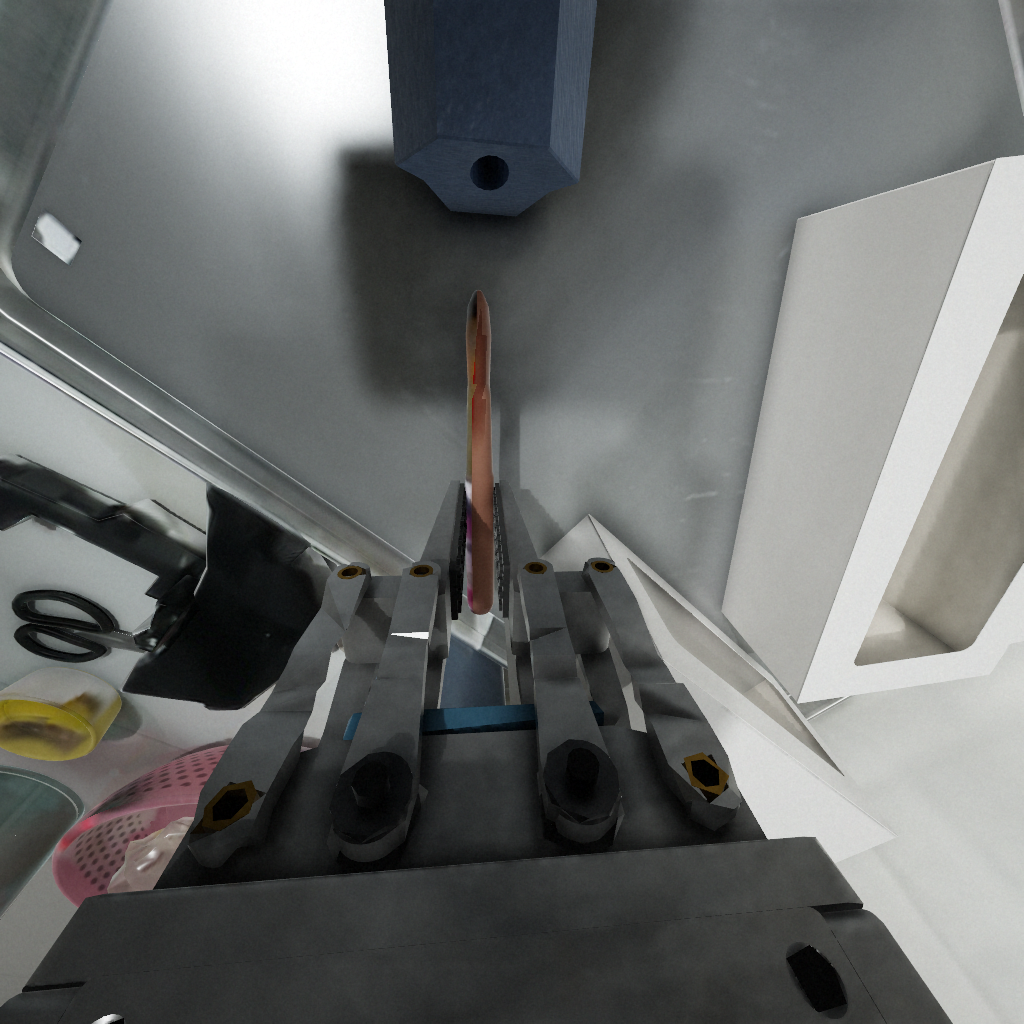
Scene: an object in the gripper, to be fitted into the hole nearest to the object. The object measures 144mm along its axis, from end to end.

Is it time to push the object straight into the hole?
No. Tilt the object's rear end 4° away from the viewer, pivoting on its leading end. Shift the object 4 mm to the right and 2 mm toward the viewer. Then slide it straight in.
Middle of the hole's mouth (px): [489, 175]
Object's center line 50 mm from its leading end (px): [479, 426]
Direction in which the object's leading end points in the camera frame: [0.02, -0.92, -0.40]
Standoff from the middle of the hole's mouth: 34 mm
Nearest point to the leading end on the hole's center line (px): [487, 293]
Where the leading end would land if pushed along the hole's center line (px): [478, 176]
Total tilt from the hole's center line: 4°
